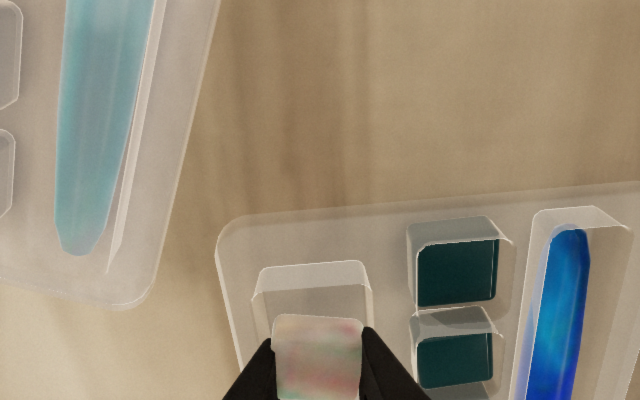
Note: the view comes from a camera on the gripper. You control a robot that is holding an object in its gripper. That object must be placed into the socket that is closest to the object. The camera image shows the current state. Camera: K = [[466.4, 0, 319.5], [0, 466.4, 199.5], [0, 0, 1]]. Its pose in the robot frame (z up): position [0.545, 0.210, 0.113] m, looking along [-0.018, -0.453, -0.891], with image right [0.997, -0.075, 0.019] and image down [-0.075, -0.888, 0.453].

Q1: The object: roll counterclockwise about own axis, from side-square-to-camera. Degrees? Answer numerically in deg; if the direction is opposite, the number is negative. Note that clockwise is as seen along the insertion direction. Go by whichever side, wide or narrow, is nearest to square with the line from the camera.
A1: -6
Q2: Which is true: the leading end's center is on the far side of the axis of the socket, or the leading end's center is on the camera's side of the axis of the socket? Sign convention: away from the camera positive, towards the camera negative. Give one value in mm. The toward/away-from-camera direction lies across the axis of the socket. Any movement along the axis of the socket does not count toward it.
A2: 0
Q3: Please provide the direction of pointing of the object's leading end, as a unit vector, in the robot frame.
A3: [0.00, -0.04, -1.00]
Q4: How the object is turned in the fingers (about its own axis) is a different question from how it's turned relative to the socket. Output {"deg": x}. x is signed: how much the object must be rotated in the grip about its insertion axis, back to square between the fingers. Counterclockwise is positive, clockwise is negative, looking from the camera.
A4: {"deg": 6}
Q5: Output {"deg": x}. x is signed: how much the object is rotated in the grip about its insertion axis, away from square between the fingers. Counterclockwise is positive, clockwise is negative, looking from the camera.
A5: {"deg": -6}
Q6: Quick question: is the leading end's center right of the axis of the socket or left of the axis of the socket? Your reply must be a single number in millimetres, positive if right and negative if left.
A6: 0
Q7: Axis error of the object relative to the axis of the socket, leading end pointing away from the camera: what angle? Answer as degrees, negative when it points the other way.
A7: 2
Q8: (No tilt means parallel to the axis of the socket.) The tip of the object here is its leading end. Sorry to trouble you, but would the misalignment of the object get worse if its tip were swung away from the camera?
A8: Yes
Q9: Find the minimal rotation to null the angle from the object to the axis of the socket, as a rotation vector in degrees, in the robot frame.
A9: [2, 0, 0]
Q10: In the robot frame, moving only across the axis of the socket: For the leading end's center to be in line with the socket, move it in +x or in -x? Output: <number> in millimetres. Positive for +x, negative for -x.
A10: 0
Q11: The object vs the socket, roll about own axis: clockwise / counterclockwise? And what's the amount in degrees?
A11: clockwise, 10°
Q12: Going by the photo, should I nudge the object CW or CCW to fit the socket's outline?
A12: Nudge it 10° CCW.
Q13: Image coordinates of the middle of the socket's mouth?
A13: [315, 333]
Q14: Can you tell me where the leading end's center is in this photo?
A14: [315, 343]
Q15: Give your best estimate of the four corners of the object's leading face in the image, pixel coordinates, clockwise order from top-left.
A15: [275, 309], [363, 315], [353, 374], [271, 369]
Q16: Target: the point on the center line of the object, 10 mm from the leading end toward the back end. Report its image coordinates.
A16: [315, 374]
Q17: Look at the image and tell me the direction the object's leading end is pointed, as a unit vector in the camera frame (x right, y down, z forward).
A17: [-0.01, -0.42, 0.91]
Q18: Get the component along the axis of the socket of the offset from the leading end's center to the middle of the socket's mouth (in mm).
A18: 3 mm
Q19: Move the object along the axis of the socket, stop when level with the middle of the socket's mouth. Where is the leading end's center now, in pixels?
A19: [315, 334]
